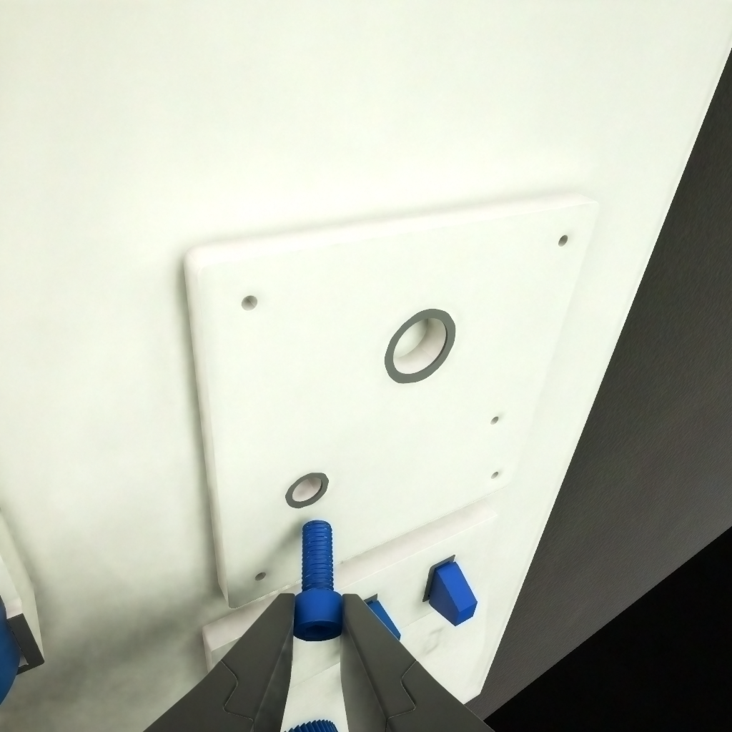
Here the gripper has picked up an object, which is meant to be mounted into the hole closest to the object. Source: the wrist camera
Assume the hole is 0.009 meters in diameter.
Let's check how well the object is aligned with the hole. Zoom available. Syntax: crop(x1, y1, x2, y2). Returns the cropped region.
crop(210, 460, 410, 660)
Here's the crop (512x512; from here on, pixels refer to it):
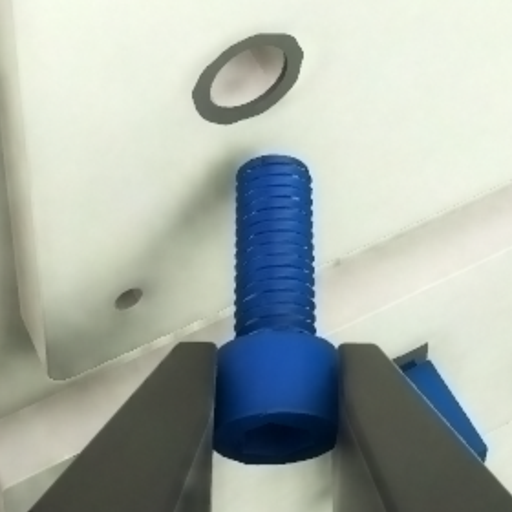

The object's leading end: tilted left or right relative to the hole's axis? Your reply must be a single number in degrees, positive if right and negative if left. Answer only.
27.6

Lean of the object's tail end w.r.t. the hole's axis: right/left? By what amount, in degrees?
left, 27.6°

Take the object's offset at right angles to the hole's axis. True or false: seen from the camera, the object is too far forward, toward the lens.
False

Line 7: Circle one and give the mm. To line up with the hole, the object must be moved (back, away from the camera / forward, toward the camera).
Forward, toward the camera, 9.4 mm
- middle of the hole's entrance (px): [249, 78]
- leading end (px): [273, 174]
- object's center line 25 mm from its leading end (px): [275, 408]
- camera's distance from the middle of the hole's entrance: 16.2 cm
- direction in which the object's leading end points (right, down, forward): [-0.07, -0.70, 0.71]
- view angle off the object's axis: 59.7°
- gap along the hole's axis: 5.4 mm
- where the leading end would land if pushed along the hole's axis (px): [251, 139]
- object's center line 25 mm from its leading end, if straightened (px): [391, 360]
